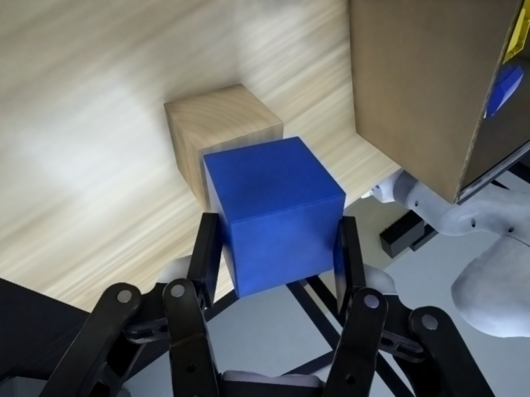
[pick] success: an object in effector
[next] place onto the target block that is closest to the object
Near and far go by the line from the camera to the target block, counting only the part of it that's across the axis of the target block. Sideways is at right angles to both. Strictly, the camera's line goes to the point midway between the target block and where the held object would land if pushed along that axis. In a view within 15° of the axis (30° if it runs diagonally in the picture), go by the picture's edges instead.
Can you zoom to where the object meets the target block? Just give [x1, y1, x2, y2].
[160, 30, 410, 280]
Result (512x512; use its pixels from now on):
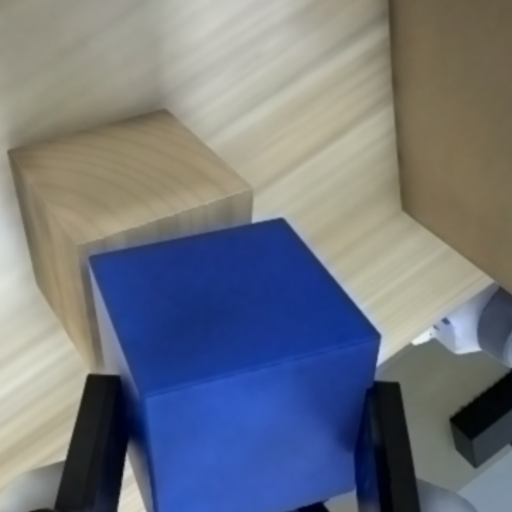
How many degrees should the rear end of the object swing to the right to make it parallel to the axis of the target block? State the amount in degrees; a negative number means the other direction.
7
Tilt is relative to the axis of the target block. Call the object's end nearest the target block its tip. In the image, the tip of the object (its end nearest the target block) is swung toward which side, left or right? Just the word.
right
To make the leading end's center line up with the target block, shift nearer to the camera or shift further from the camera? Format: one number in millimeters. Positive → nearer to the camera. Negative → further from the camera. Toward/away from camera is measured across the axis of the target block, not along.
0.4
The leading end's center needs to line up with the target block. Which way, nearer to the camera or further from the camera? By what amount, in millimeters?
Nearer, 0.4 mm
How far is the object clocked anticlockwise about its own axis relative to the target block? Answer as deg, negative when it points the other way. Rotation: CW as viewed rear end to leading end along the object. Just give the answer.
-1
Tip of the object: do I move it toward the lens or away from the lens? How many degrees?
Toward the lens, 10°
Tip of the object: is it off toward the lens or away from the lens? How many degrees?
Away from the lens, 10°
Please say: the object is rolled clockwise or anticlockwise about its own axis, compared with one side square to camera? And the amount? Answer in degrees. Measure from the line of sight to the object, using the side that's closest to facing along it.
Clockwise, 19°
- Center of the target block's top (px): (173, 291)
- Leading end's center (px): (192, 315)
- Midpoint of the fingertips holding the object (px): (242, 391)
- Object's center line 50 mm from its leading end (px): (262, 447)
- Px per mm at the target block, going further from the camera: 2.4
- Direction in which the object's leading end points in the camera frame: [-0.33, -0.61, 0.72]
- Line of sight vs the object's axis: 41°
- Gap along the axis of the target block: 10.9 mm
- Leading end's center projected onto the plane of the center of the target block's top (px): (173, 292)
